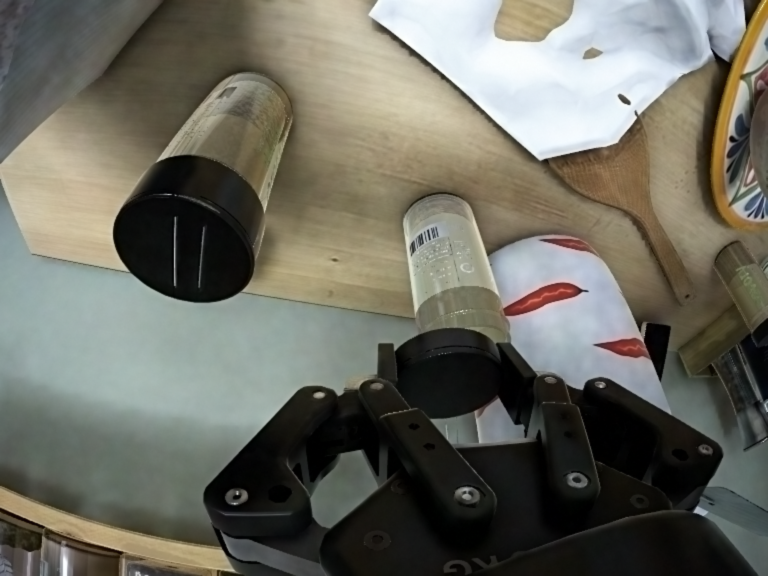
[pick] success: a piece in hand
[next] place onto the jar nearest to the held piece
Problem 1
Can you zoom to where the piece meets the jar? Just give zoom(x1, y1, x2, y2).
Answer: zoom(320, 230, 580, 490)
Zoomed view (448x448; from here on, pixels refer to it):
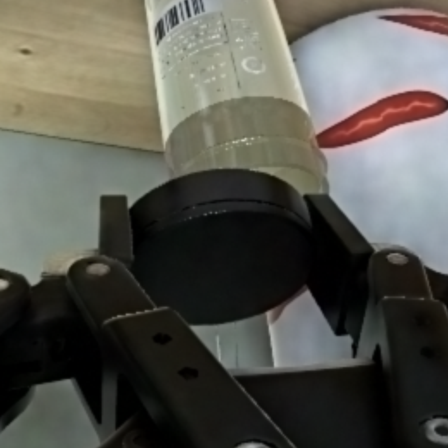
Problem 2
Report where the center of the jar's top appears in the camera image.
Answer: x=252, y=206
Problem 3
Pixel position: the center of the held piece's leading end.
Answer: x=214, y=235
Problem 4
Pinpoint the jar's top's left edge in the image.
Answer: x=173, y=221
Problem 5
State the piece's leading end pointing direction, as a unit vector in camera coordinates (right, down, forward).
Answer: [-0.02, -0.63, 0.77]
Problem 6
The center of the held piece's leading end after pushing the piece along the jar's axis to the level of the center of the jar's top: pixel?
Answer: x=207, y=195
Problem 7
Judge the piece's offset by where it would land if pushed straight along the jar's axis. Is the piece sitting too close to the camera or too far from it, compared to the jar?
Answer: Too close
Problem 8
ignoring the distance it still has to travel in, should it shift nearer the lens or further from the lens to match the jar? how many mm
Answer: further from the lens, 11.2 mm
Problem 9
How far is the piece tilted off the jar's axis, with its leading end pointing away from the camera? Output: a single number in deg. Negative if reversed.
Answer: 12
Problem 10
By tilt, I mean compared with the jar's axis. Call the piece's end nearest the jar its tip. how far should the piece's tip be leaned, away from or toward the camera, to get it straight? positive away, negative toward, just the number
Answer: -12°
